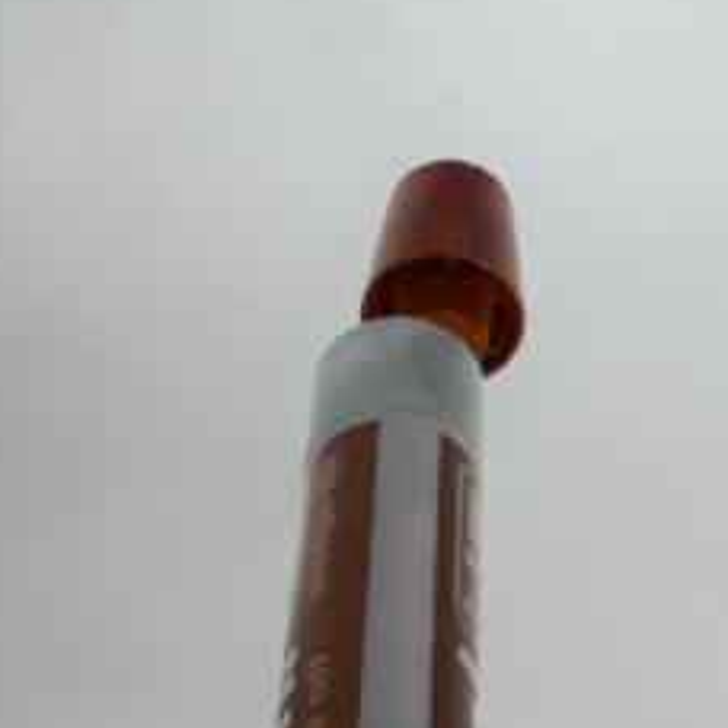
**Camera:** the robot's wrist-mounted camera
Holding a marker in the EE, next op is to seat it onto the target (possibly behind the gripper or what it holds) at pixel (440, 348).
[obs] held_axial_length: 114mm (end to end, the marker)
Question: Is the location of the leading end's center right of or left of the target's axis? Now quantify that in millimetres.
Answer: Left, 4.1 mm

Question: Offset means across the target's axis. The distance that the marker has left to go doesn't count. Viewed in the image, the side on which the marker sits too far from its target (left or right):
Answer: Left

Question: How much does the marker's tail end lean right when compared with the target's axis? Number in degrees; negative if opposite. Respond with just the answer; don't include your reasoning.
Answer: +1

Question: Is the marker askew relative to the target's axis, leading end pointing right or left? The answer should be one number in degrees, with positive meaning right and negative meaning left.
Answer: -1

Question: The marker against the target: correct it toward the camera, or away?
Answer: away

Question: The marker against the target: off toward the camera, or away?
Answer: toward the camera

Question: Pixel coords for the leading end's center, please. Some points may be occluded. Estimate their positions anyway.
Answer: [398, 386]

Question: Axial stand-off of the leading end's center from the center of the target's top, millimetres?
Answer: 12.3 mm

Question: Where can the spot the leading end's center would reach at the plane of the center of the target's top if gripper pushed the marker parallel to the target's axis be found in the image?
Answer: [404, 320]
